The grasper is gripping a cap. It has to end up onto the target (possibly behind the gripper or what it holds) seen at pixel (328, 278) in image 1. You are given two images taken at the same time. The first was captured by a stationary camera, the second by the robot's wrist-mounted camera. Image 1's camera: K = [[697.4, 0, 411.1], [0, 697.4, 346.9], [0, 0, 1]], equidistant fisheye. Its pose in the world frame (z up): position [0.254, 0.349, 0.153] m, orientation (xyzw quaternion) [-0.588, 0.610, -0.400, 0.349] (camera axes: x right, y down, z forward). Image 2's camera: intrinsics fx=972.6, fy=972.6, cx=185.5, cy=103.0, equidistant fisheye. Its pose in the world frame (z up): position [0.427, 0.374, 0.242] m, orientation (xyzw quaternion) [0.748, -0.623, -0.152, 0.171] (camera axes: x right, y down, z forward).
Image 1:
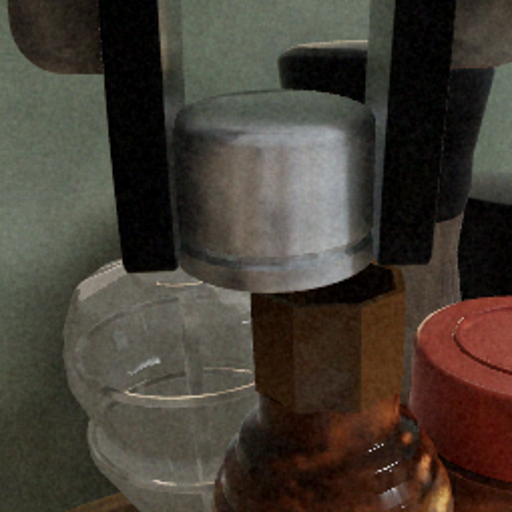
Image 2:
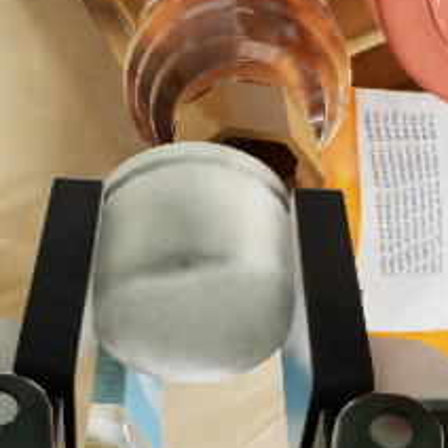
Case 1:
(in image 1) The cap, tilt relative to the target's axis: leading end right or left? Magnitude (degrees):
Left, 1°
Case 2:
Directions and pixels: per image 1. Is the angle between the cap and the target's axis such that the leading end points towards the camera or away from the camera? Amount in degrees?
Away, 7°
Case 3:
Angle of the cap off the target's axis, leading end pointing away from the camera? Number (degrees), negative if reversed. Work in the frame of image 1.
7
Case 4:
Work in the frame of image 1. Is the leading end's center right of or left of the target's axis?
Left
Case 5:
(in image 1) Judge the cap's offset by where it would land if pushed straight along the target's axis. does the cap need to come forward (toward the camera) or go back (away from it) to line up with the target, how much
back, 2 mm
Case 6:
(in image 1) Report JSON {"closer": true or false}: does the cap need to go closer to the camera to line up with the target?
{"closer": false}
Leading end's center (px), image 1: [275, 244]
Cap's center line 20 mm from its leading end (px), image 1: [274, 109]
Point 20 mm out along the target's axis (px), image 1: [329, 146]
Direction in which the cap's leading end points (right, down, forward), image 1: [-0.08, 0.84, 0.54]
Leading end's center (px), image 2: [193, 222]
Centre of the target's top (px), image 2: [245, 196]
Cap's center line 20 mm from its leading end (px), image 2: [192, 321]
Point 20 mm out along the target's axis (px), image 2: [251, 275]
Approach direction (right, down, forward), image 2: [0.01, -0.45, 0.90]
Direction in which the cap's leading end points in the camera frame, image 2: [0.01, -0.56, 0.83]
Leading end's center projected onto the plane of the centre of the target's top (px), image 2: [193, 200]
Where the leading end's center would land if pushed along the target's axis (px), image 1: [276, 283]
